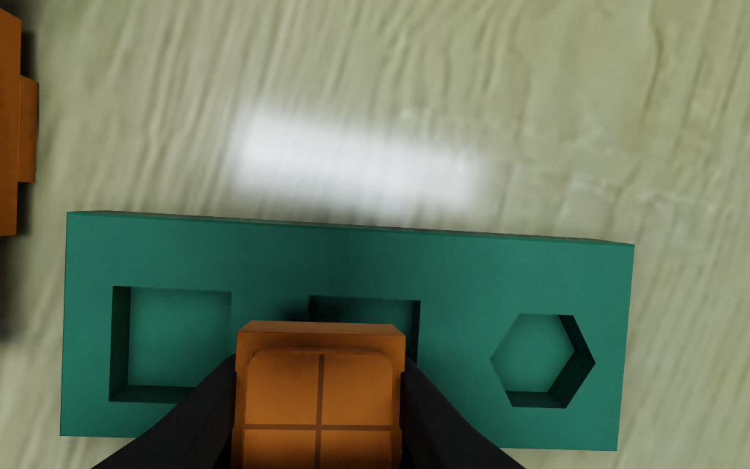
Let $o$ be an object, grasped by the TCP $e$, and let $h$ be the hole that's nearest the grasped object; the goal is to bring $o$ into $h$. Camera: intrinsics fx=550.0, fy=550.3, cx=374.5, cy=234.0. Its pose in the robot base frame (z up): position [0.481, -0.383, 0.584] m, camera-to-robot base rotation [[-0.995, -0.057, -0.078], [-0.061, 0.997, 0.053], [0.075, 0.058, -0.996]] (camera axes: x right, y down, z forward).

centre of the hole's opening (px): (361, 353)
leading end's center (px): (319, 395)
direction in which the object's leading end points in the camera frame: [-0.10, 0.05, 0.99]
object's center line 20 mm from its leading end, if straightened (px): (316, 432)
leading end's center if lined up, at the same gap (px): (370, 400)
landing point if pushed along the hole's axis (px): (322, 349)
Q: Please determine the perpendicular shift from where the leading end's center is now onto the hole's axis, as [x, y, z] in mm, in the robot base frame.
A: [-11.3, 0.8, 0.0]
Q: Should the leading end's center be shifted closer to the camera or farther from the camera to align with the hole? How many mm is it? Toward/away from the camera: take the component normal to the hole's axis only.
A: farther, 2.1 mm
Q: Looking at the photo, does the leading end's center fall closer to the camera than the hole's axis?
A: yes
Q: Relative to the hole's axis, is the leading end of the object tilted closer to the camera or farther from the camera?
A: farther
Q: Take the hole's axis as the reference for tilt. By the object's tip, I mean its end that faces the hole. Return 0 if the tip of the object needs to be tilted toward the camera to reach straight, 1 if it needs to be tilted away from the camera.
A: 0
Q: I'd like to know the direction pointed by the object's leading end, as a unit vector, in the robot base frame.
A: [0.02, 0.11, -0.99]
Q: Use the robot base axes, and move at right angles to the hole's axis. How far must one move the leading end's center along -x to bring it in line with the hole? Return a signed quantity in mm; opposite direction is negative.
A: 11.3
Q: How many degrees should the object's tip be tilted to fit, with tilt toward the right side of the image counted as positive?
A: 2°
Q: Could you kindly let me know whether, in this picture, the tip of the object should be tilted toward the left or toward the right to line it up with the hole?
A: The tip should be tilted toward the right.
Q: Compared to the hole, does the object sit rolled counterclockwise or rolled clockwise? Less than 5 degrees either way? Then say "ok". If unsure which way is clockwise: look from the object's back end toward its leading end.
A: ok
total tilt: 6 degrees
